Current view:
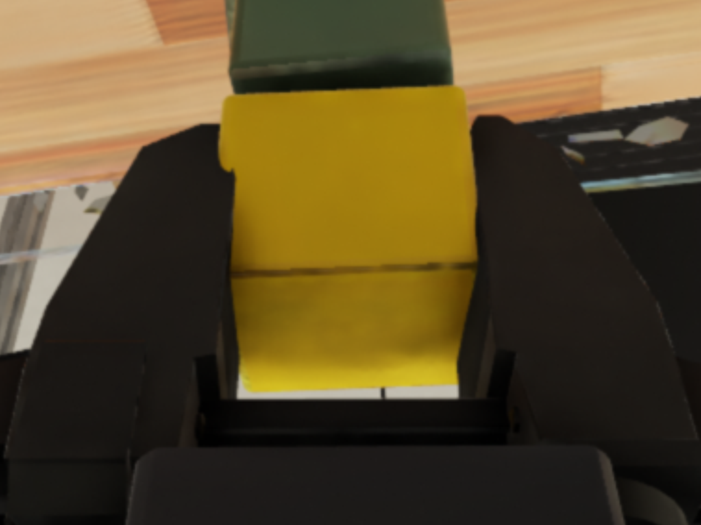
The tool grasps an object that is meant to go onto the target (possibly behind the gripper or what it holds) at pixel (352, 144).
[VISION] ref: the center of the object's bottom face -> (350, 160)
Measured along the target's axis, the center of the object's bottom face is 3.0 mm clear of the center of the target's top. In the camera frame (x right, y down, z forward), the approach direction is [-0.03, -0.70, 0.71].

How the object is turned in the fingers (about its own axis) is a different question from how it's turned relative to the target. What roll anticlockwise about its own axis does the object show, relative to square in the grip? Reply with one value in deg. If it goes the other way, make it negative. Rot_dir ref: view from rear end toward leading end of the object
5

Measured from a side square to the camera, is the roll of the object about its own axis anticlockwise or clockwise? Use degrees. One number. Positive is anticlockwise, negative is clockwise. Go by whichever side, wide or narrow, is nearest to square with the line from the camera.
3

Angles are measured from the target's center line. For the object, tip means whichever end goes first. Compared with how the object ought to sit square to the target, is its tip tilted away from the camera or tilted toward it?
Toward it

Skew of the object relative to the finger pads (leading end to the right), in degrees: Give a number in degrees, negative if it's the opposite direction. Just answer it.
0

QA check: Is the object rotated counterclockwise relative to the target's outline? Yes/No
No
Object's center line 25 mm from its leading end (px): (352, 326)
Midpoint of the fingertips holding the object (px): (349, 182)
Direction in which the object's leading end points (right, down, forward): [-0.03, -0.78, 0.63]
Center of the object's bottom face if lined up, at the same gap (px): (352, 160)
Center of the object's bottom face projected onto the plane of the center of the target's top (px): (350, 144)
